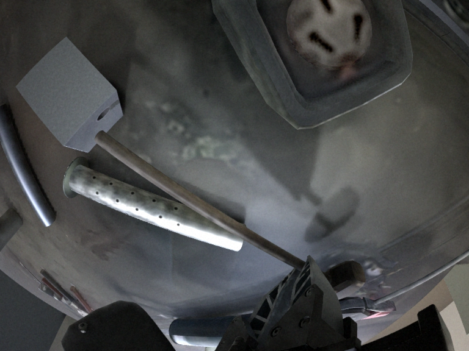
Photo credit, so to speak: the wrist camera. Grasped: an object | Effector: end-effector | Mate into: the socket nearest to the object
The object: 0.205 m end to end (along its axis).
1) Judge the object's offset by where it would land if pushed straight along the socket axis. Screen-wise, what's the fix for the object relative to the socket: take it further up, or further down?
Take it further up on the screen.

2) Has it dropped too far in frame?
Yes

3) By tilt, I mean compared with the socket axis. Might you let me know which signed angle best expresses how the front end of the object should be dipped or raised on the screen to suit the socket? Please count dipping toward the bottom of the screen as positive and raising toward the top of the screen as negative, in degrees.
-9°

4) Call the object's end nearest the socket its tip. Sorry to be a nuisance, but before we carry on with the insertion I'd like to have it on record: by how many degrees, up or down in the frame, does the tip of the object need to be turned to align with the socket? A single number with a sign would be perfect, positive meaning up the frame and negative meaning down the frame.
+9°

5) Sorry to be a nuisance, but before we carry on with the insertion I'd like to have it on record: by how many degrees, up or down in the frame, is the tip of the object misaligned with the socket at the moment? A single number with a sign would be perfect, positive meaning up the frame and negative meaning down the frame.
-9°

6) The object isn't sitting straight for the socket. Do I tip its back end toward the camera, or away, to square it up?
Away

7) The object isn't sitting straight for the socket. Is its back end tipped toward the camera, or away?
Toward

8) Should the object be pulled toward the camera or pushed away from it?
pushed

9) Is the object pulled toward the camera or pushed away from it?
pulled
